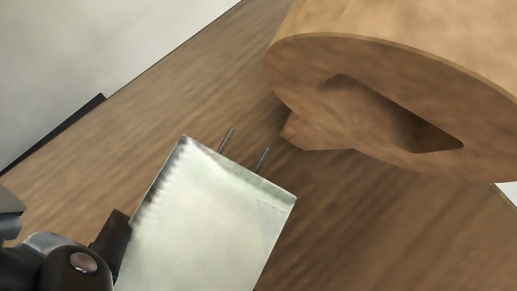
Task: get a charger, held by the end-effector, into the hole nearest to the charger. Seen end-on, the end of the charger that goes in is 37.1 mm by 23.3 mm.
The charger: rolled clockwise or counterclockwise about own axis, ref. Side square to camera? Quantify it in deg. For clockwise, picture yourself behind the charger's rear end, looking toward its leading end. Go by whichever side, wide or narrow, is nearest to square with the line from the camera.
clockwise, 7°
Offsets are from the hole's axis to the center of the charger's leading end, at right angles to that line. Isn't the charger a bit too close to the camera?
No
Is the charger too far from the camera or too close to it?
Too far from the camera, by 7 mm.
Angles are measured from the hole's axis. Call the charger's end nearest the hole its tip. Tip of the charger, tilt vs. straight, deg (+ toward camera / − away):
4°
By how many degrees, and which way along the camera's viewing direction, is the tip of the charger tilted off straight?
4° toward the camera
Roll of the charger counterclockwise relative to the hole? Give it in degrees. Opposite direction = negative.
1
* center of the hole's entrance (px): (379, 116)
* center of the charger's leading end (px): (250, 138)
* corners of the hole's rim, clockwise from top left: (305, 92), (341, 70), (471, 147), (410, 154)
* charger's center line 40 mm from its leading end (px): (183, 260)
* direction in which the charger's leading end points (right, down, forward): [0.50, -0.84, 0.21]
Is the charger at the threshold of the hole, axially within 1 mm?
no
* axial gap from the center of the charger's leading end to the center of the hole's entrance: 21 mm
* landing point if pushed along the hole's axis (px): (280, 82)
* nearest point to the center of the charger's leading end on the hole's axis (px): (350, 183)
